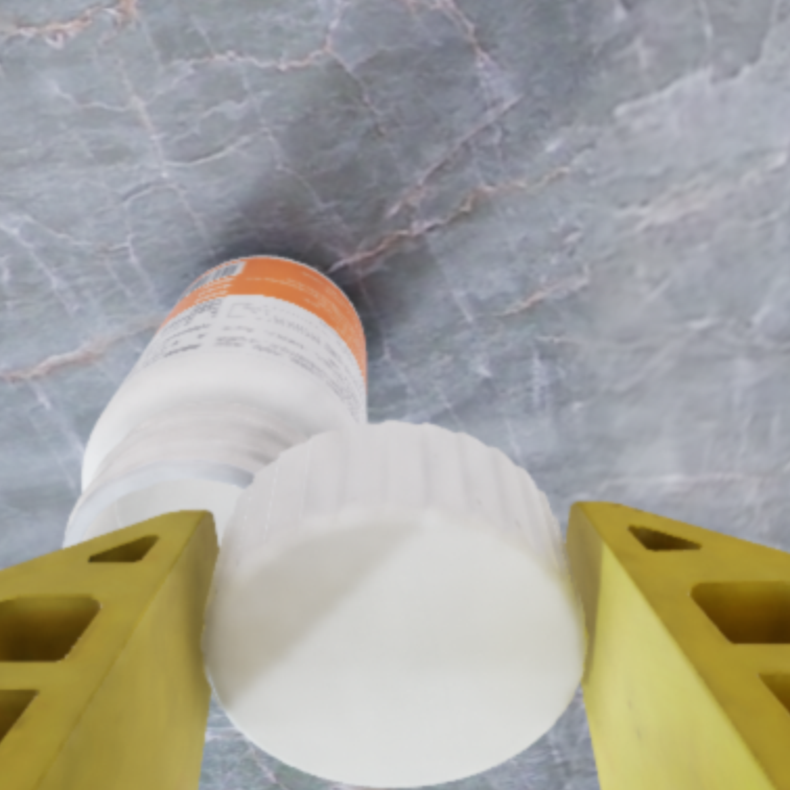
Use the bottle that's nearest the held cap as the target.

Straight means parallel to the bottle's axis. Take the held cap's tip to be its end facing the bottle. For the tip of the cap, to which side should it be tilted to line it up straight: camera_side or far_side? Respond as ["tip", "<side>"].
["tip", "far_side"]

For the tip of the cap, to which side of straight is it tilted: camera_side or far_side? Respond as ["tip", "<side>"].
["tip", "camera_side"]

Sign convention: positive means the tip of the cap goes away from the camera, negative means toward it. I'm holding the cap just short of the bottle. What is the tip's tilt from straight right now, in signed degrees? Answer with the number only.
-4.4

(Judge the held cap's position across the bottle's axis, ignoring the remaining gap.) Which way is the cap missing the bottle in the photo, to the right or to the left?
It's missing it to the right.

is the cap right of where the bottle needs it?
yes

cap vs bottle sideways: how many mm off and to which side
23.8 mm, right

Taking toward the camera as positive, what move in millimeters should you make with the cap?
-8.7 mm

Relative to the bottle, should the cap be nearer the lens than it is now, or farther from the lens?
Farther
